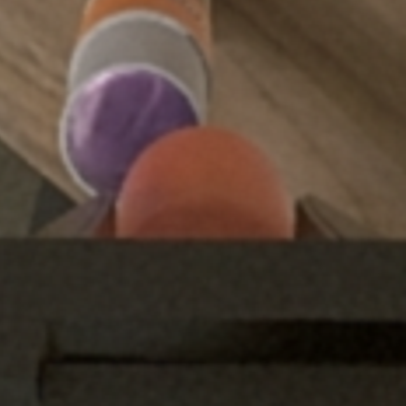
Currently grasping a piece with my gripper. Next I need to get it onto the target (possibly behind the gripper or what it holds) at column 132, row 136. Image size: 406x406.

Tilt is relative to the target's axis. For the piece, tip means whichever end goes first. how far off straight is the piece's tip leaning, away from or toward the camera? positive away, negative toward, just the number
+7°
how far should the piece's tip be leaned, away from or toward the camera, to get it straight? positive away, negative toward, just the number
-7°
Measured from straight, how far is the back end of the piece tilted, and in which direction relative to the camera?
7°, toward the camera
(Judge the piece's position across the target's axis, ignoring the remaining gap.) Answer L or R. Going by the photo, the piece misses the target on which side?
R
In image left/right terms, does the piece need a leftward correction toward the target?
Yes
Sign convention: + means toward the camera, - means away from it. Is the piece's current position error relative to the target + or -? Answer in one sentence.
The error is -.
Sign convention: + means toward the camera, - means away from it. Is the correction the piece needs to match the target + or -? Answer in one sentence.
The correction is +.
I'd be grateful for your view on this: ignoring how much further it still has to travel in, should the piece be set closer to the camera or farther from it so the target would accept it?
closer
